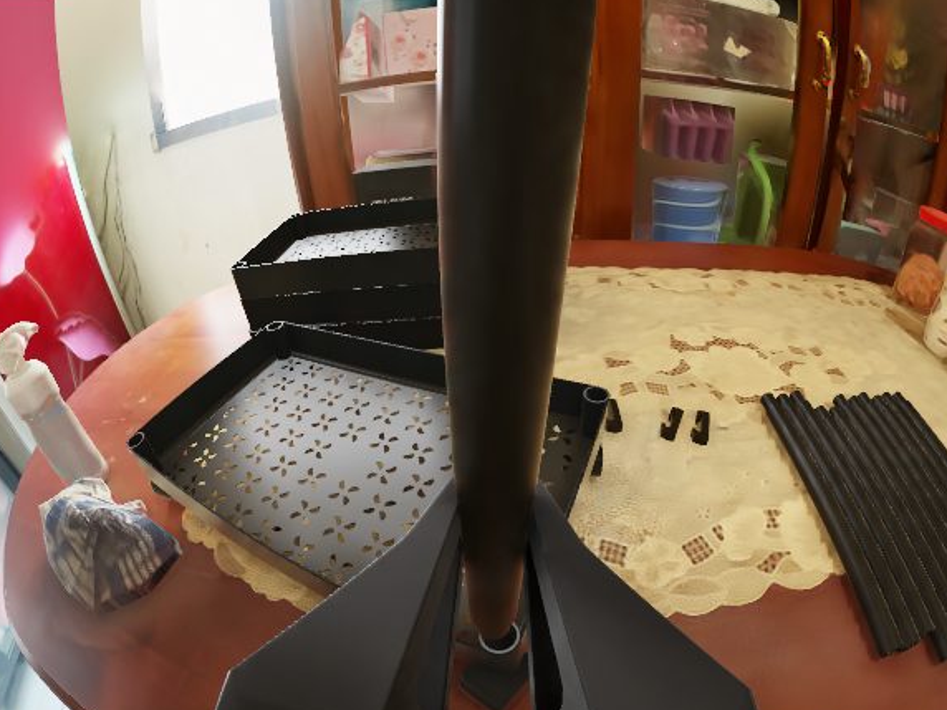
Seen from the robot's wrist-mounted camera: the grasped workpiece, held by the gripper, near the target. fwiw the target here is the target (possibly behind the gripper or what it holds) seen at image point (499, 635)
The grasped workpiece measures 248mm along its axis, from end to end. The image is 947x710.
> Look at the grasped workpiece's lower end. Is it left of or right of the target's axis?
left

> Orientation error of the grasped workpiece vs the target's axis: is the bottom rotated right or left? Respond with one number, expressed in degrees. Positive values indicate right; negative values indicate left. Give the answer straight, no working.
-3

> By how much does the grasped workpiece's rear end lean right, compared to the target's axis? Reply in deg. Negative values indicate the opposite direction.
+3

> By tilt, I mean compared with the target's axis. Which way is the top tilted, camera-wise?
Toward the camera.

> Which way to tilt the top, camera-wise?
Away from the camera.

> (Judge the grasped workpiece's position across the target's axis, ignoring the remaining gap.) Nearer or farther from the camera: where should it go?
farther

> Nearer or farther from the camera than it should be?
nearer
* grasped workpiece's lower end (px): (492, 623)
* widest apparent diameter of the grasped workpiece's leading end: 35 px
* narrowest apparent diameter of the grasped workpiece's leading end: 32 px
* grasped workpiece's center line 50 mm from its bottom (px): (493, 576)
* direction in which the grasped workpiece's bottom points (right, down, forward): [-0.06, 0.76, 0.64]
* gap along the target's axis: 16.7 mm
